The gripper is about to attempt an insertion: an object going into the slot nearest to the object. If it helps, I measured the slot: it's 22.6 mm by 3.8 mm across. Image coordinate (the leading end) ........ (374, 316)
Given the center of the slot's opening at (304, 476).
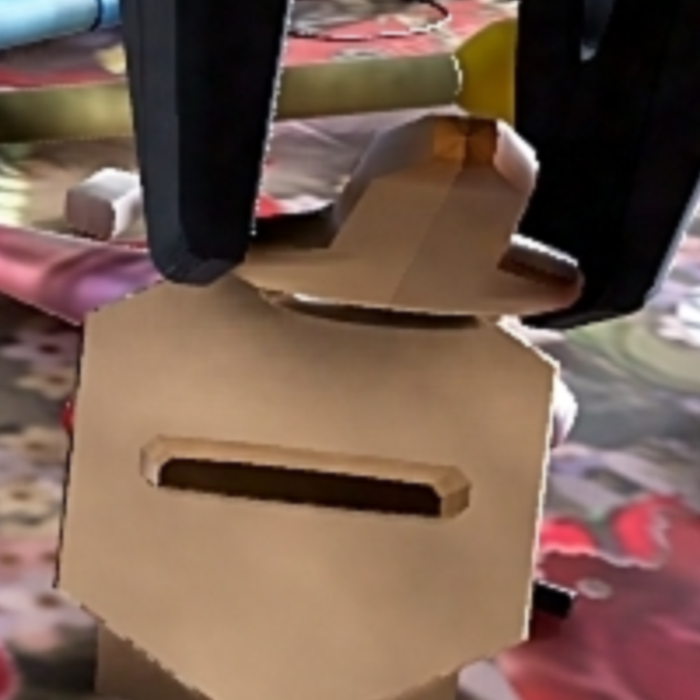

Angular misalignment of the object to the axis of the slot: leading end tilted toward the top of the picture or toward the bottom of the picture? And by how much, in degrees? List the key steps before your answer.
Leading end at (374, 316)
50 mm back along its center line: (451, 166)
If it were straight, that would be at (445, 137)
The difference has a component of 28.6 px toward the bottom of the picture
At about 24.94 px/mm, that's 28.6 / 24.94 = 1.1 mm
Its rear end leans asin(1.1 / 50) = 1° that way, so its leading end points toward the top of the picture
So: up, 1°
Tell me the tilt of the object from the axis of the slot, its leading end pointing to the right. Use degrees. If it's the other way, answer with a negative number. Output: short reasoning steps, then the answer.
Leading end at (374, 316)
50 mm back along its center line: (451, 166)
If it were straight, that would be at (445, 137)
The difference has a component of 7.1 px to the right
At about 24.81 px/mm, that's 7.1 / 24.81 = 0.3 mm
Its rear end leans asin(0.3 / 50) = 0° that way
So: 0
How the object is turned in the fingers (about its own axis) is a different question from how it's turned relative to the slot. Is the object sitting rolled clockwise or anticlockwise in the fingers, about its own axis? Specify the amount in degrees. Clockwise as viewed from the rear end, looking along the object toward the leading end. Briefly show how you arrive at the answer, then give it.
Across its leading end, its midline runs from (306, 308) to (441, 323)
Square in the fingers, that would run from (306, 309) to (441, 322)
So it's rolled about 1° clockwise
So: clockwise, 1°
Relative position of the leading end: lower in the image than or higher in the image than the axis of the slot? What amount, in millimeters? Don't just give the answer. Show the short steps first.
Leading end at (374, 316), slot at (304, 476)
Gap along the axis ≈ 0.5 mm
Pushed straight in, it lands at (373, 317)
Its miss has a component of 159.3 px toward the top of the picture
Scale that way ≈ 14.8 px/mm
Offset = 159.3 / 14.8 = 10.8 mm
So: higher, 10.8 mm
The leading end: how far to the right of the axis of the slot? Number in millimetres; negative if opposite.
4.7
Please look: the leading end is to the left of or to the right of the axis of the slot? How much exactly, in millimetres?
right, 4.7 mm
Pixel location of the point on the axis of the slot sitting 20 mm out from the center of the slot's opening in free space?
(311, 456)
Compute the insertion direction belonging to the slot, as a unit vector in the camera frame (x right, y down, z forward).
[0.05, -0.04, 1.00]
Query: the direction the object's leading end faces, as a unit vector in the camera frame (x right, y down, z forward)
[0.04, -0.07, 1.00]
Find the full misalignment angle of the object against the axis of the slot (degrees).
1°
